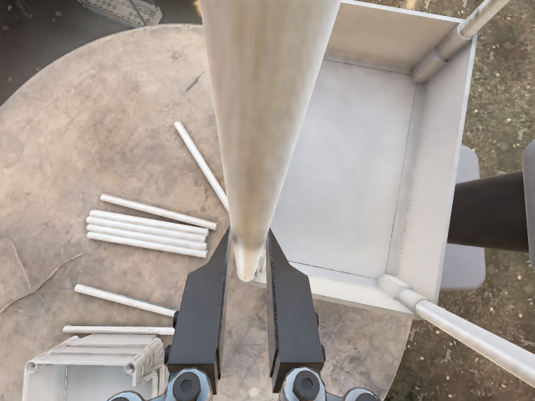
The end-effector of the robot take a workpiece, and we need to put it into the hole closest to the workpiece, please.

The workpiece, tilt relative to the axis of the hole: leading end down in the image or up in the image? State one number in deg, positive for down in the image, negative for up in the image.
17
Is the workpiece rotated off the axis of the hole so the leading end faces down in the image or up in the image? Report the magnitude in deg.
Down, 17 degrees
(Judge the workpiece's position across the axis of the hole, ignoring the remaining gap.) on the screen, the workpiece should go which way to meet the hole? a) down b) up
a
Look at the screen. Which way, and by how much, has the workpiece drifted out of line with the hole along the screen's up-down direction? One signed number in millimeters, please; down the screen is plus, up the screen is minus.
-3.0 mm
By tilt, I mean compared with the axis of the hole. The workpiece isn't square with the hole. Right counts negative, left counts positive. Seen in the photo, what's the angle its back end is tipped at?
-6°
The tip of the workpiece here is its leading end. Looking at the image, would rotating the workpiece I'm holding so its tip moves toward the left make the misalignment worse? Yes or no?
Yes
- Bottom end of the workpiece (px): x=246, y=272
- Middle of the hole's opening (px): x=247, y=272
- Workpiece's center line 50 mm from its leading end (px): x=247, y=261
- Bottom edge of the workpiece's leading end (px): x=246, y=281
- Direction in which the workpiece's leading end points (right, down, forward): [-0.08, 0.37, 0.93]
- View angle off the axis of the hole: 11 degrees
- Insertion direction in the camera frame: [0.02, 0.08, 1.00]
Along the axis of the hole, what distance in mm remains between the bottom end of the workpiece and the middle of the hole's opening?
Can't tell exactly when looking along the axis: probably 0 to 18 mm. A look from the side would help.
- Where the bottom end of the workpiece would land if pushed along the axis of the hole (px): x=247, y=269
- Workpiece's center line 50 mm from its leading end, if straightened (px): x=238, y=286
